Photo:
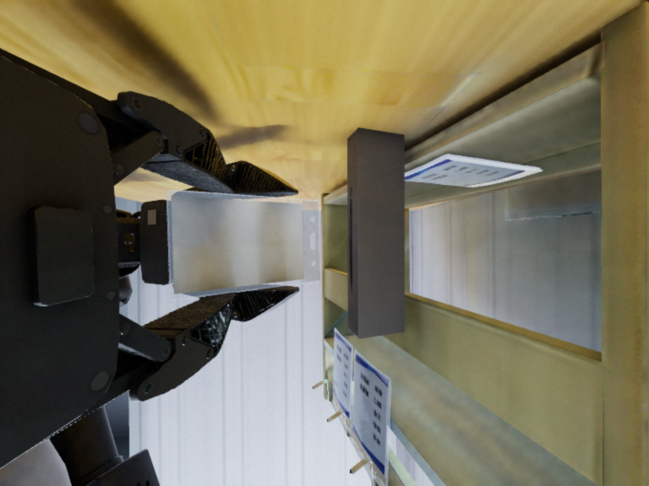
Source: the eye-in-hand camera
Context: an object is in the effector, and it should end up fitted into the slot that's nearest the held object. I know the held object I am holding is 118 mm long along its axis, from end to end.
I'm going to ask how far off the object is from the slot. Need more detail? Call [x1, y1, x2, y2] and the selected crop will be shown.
[130, 60, 430, 360]
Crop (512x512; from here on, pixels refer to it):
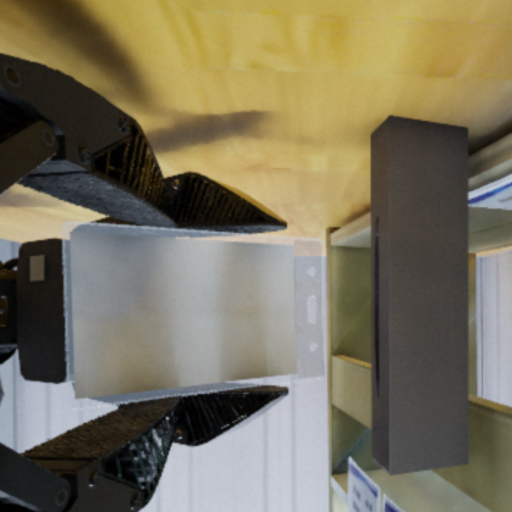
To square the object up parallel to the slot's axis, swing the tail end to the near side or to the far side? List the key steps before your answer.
If it were straight, the object would be seen about 72° from end-on
It's seen about 60° from end-on
Its tail end leans 72 - 60 = 12° to the near side, so its leading end points to the far side
Answer: far side
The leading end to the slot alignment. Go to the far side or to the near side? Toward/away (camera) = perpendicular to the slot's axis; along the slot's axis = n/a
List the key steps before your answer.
Leading end at [324, 308], slot at [376, 307]
Gap along the axis ≈ 21.0 mm
Pushed straight in, it lands at [360, 308]
Its miss has a component of 16.3 px to the far side
Scale that way ≈ 0.76 px/mm
Offset = 16.3 / 0.76 = 21.4 mm
Answer: near side
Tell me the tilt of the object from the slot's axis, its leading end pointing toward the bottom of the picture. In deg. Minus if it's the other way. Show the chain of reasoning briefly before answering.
Leading end at [324, 308]
50 mm back along its center line: [233, 311]
If it were straight, that would be at [229, 309]
The difference has a component of 2.0 px toward the bottom of the picture
At about 2.04 px/mm, that's 2.0 / 2.04 = 1.0 mm
Its tail end leans asin(1.0 / 50) = 1° that way, so its leading end points toward the top of the picture
Answer: -1
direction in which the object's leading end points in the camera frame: [0.86, -0.03, 0.51]
